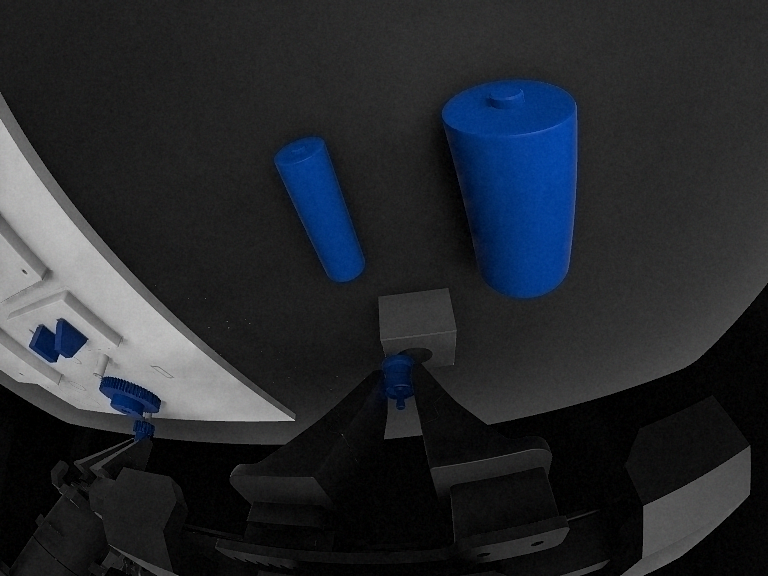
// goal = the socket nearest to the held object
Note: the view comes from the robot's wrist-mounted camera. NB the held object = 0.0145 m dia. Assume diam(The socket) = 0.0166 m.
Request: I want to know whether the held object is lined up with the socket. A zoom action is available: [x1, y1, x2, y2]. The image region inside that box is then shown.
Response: [340, 320, 470, 450]
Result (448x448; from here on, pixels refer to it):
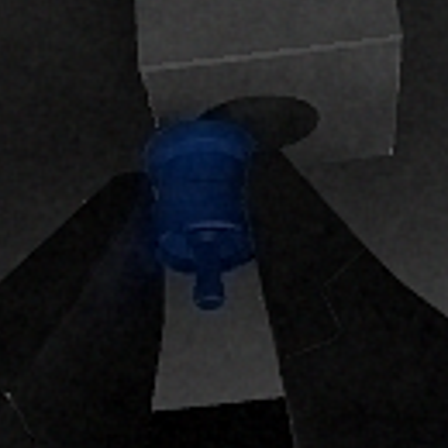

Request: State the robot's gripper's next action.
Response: Tilt the held object's rear end 8° to the far side, pivoting on its leading end. Shift the held object 7.5 mm right and 1.7 mm to the far side. Then slide it straight in.

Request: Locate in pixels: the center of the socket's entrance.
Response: [256, 125]

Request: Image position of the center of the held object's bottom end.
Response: [200, 149]

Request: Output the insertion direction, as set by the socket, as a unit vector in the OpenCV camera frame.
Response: [-0.04, -0.78, 0.63]

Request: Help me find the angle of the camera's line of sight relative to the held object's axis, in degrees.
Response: 57

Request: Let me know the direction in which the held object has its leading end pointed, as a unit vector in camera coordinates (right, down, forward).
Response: [-0.03, -0.69, 0.73]

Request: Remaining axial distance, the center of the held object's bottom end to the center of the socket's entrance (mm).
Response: 3.6 mm

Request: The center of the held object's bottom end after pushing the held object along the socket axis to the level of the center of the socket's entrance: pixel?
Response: [198, 124]

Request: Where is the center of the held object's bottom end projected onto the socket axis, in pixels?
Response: [258, 149]
